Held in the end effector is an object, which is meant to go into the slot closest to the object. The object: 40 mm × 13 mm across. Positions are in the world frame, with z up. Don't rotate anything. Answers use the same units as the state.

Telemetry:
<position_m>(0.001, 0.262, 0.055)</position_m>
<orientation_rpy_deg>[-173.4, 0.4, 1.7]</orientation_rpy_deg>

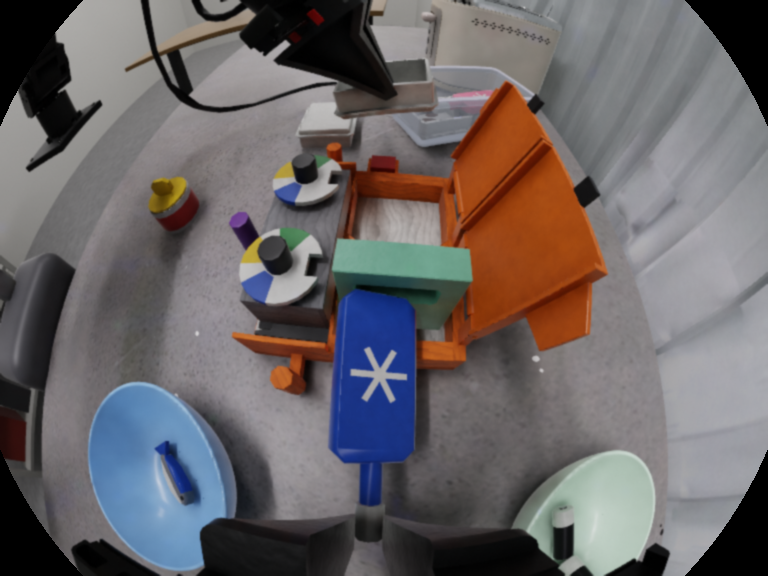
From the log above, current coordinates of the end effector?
(0.001, 0.262, 0.055)
